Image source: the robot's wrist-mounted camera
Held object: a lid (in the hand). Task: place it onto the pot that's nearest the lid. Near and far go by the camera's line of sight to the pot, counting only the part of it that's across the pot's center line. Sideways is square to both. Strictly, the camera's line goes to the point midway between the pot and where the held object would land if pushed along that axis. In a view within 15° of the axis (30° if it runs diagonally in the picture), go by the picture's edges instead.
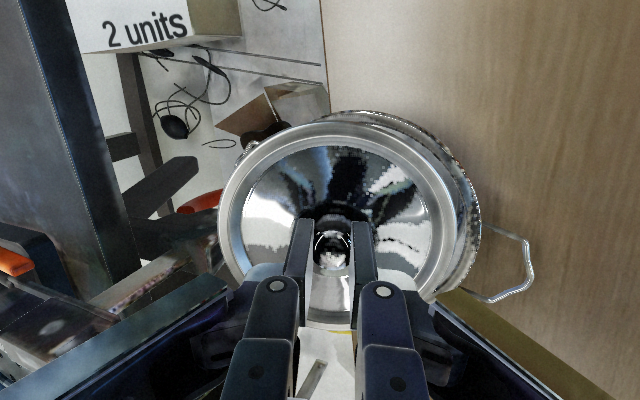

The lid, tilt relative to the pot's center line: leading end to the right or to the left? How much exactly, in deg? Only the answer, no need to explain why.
16° left
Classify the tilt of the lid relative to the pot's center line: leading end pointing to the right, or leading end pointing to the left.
Left
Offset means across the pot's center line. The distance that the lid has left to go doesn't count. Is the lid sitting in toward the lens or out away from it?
out
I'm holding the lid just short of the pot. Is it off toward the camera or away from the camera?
It's off away from the camera.
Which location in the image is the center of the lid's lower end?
[333, 237]
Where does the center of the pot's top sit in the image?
[359, 223]
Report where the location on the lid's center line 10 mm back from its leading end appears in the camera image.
[332, 249]
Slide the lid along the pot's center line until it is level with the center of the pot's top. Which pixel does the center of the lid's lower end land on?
[345, 221]
